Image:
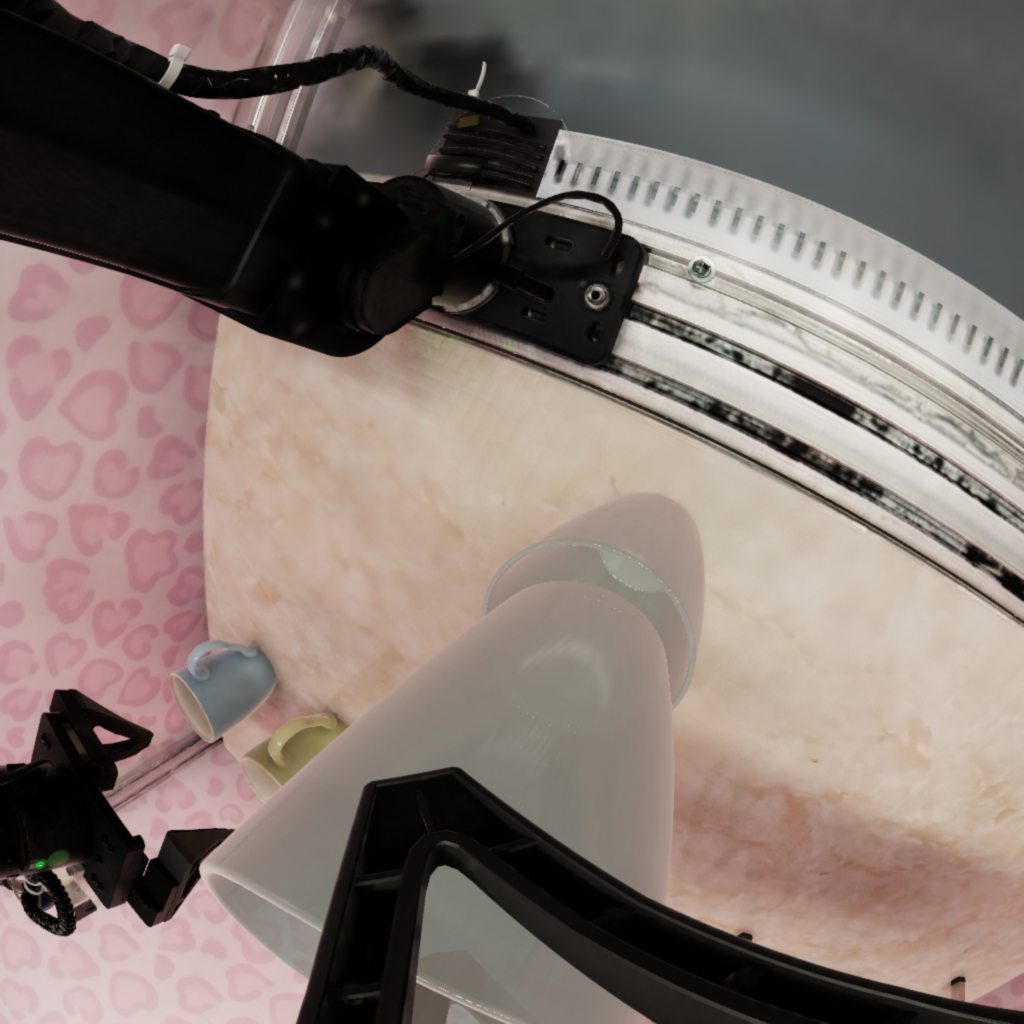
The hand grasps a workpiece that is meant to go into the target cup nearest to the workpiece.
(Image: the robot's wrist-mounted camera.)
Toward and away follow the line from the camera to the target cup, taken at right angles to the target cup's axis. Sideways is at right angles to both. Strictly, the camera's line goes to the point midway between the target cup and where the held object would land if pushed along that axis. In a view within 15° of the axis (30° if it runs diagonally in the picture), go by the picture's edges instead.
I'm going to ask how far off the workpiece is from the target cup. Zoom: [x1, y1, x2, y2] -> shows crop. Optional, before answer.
[210, 360, 840, 990]
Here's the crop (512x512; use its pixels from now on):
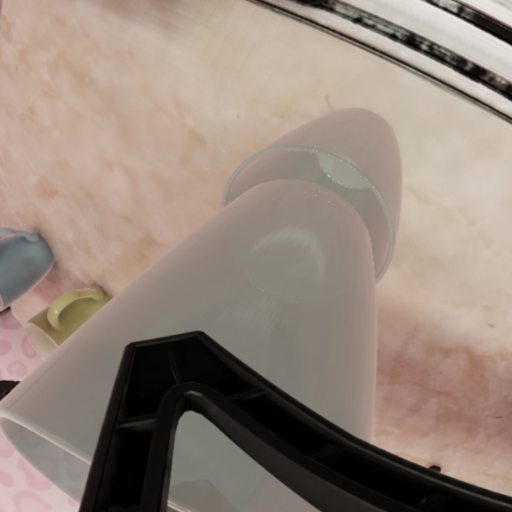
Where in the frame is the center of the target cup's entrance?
[301, 234]
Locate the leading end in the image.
[296, 244]
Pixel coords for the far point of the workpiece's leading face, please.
[266, 287]
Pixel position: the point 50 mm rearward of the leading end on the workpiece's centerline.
[252, 338]
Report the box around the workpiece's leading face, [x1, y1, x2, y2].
[227, 177, 371, 299]
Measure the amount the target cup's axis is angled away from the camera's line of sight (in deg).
36 degrees
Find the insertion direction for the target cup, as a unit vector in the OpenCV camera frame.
[0.45, -0.26, 0.86]
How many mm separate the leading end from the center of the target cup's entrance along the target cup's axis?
17 mm
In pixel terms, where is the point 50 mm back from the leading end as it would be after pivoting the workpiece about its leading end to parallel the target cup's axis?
[236, 328]
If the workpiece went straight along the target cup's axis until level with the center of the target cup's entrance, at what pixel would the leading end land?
[310, 224]
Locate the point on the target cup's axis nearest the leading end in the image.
[287, 254]
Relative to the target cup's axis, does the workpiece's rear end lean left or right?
right
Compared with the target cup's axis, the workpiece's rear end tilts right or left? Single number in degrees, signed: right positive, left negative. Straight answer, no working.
6
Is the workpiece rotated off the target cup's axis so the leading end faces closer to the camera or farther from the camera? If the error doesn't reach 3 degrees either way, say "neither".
neither
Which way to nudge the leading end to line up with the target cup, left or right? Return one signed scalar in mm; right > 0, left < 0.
-1
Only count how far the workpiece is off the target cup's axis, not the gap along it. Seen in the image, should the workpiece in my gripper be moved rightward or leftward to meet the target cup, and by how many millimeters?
Leftward, 1 mm
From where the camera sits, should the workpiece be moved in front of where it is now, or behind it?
behind
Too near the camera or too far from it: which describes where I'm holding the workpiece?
Too near the camera.
